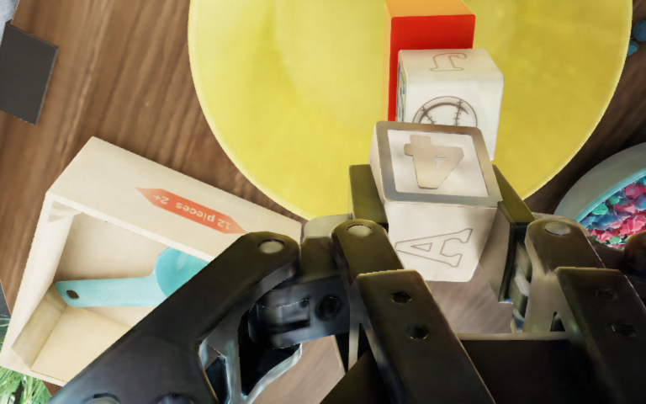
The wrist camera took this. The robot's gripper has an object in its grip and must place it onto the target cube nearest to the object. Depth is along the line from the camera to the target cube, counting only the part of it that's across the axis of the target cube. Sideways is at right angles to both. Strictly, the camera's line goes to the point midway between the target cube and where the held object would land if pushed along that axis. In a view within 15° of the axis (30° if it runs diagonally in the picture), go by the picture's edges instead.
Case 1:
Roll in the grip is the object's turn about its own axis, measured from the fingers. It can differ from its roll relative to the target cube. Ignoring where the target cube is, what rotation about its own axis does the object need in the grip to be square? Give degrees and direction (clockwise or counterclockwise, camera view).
5° counterclockwise
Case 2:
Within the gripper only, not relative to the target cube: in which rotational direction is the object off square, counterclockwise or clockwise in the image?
Clockwise
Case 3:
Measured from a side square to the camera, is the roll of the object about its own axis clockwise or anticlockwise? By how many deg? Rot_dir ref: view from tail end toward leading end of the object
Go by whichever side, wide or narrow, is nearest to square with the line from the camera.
Clockwise, 20°
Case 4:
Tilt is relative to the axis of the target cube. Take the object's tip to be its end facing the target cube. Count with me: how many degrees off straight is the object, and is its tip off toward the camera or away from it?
14 degrees, toward the camera.
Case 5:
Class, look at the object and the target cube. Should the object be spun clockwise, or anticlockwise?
anticlockwise
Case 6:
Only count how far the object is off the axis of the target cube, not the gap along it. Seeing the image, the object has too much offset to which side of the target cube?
The left
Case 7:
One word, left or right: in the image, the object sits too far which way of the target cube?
left
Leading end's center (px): [416, 164]
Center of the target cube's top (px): [451, 122]
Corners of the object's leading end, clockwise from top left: [374, 119], [480, 125], [453, 203], [359, 198]
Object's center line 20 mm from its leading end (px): [426, 214]
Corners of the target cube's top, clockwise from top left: [405, 78], [505, 77], [494, 162], [402, 163]
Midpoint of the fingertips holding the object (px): [417, 197]
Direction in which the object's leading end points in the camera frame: [-0.02, -0.71, 0.70]
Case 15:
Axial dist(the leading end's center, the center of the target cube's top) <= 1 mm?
No
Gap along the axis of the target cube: 2.46 cm
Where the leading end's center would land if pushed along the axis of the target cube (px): [408, 128]
